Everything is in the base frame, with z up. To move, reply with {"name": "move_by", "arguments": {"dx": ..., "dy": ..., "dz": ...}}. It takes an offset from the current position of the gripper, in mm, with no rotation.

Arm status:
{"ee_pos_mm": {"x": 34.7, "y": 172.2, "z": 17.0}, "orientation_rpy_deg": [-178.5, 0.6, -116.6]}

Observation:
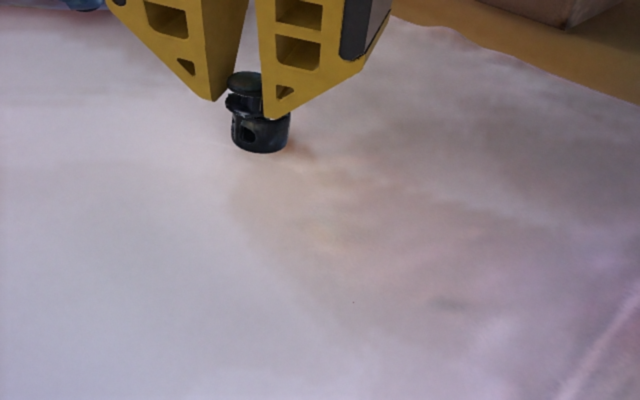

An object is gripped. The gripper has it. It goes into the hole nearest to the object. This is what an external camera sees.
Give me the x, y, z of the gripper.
{"x": 34.7, "y": 172.2, "z": 17.0}
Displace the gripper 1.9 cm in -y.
{"name": "move_by", "arguments": {"dx": 0.0, "dy": -19.0, "dz": 0.0}}
